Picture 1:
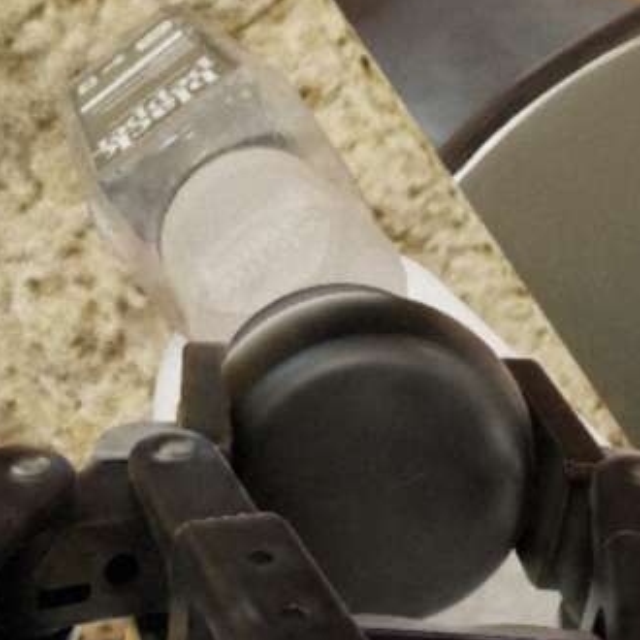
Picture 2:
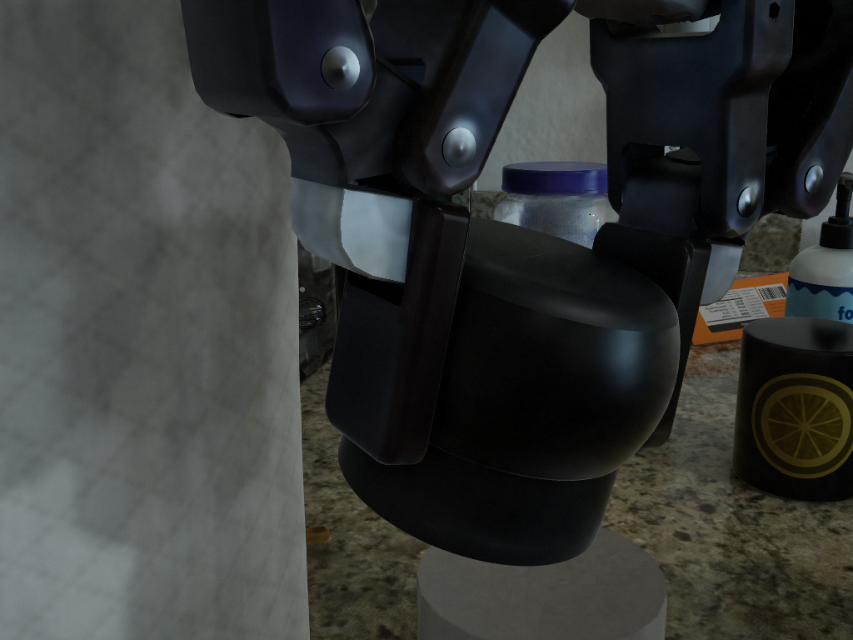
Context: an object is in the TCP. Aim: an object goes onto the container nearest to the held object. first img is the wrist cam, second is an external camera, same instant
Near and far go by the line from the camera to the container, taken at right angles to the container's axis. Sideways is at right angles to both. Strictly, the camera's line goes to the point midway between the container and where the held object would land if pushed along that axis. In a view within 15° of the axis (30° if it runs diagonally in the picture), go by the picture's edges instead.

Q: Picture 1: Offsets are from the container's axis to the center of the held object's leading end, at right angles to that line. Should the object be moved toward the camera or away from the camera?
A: toward the camera

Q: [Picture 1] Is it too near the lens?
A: No

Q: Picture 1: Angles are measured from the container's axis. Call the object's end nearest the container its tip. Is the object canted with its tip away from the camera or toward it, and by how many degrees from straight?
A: Tip away from the camera, 16°

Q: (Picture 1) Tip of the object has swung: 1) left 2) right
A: 2
